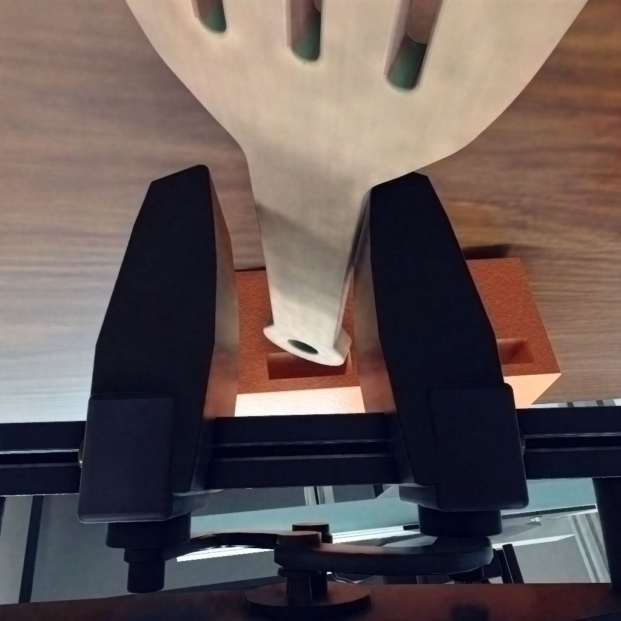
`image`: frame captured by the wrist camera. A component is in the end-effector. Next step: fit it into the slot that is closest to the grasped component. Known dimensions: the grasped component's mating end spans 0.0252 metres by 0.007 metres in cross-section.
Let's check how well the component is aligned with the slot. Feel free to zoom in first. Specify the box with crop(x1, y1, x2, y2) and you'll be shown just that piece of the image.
crop(120, 40, 460, 380)
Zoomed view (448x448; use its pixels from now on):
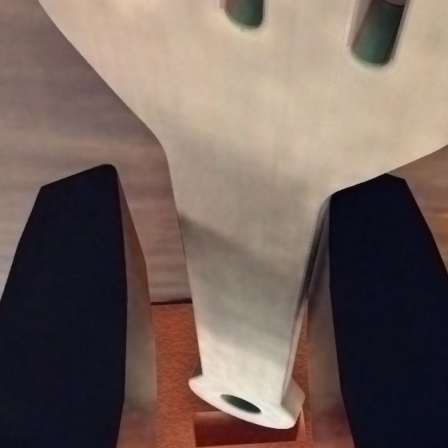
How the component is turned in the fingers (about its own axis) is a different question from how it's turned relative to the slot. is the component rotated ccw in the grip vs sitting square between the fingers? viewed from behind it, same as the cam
no
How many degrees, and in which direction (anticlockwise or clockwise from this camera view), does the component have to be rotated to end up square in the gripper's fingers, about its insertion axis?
23°, anticlockwise
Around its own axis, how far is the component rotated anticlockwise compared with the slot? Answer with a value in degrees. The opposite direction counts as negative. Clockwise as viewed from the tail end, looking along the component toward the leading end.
-26
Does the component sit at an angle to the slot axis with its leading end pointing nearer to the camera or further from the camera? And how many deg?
Further, 12 deg
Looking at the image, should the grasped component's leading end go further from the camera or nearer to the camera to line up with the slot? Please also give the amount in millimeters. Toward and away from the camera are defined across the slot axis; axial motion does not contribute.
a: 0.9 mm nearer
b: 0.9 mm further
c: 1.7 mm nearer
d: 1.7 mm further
c
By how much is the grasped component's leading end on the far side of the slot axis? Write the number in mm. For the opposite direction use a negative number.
1.7
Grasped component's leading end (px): [245, 405]
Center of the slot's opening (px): [248, 426]
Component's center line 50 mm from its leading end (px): [248, 327]
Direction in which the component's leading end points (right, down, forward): [-0.01, 0.33, 0.94]
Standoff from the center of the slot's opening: 7.4 mm
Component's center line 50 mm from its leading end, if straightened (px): [250, 274]
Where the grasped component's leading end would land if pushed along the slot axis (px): [245, 419]
